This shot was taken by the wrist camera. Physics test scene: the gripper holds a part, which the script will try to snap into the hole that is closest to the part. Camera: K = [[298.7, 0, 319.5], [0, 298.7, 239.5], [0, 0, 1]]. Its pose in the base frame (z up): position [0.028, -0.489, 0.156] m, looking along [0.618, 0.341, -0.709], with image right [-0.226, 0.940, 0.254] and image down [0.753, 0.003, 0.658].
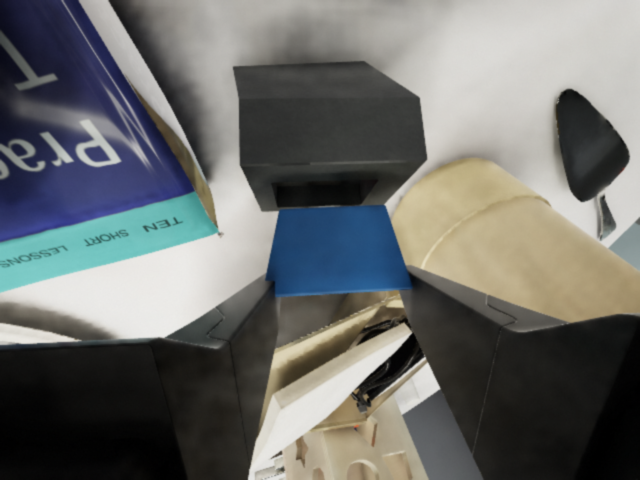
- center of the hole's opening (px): (322, 195)
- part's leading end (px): (329, 217)
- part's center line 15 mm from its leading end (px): (331, 255)
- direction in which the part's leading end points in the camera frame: [-0.05, -0.99, 0.14]
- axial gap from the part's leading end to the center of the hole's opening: 13.9 mm
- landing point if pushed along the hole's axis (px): (327, 183)
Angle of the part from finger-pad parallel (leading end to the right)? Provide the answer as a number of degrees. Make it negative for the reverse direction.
-1
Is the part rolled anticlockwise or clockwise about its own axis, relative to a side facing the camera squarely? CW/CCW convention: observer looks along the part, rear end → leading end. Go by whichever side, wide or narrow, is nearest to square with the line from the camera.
clockwise
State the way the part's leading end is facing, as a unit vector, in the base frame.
[-0.65, -0.01, -0.76]
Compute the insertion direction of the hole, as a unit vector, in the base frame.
[-0.62, 0.00, -0.78]
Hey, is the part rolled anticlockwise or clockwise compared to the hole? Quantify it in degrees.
2° anticlockwise
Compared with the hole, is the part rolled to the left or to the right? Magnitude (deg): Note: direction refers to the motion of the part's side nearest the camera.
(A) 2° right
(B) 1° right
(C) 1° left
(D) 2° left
D
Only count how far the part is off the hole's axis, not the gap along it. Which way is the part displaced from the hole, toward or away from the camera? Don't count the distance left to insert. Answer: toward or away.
toward
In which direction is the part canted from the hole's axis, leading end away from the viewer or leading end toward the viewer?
toward
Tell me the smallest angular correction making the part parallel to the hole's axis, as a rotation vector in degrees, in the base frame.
[0, -2, 0]
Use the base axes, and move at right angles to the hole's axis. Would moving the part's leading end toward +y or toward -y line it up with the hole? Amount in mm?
3.2 mm +y
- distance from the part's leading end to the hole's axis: 14.8 mm
